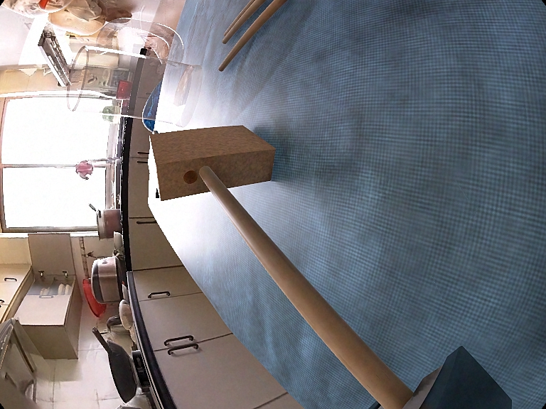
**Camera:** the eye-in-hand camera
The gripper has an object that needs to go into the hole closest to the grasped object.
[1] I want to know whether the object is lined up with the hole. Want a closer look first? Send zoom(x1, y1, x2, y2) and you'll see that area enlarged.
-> zoom(150, 130, 250, 230)
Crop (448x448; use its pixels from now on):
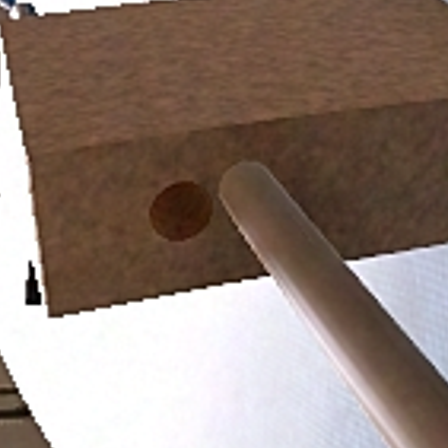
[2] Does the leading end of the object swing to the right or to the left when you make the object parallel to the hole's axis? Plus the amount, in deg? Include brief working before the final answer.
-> Leading end at [242, 183]
30 mm back along its center line: [384, 370]
If it were straight, that would be at [364, 370]
The difference has a component of 17.8 px to the right
At about 13.98 px/mm, that's 17.8 / 13.98 = 1.3 mm
Its back end leans asin(1.3 / 30) = 2° that way, so its leading end points to the left
Answer: right, 2 degrees
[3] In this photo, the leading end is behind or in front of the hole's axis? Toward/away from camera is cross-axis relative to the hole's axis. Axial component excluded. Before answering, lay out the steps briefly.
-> Leading end at [242, 183], hole at [181, 211]
Gap along the axis ≈ 6.6 mm
Pushed straight in, it lands at [224, 153]
Its miss has a component of 28.6 px toward the viewer
Scale that way ≈ 8.68 px/mm
Offset = 28.6 / 8.68 = 3.3 mm
Answer: in front
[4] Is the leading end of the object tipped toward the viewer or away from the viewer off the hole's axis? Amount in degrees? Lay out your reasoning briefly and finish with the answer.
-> Leading end at [242, 183]
30 mm back along its center line: [384, 370]
If it were straight, that would be at [364, 370]
The difference has a component of 10.7 px away from the viewer
At about 10.13 px/mm, that's 10.7 / 10.13 = 1.1 mm
Its back end leans asin(1.1 / 30) = 2° that way, so its leading end points toward the viewer
Answer: toward, 2 degrees
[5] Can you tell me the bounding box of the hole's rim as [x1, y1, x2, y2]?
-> [149, 181, 212, 240]
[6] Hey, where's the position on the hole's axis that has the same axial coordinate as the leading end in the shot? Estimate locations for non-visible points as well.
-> [197, 244]
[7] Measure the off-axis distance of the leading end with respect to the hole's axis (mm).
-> 7.3 mm
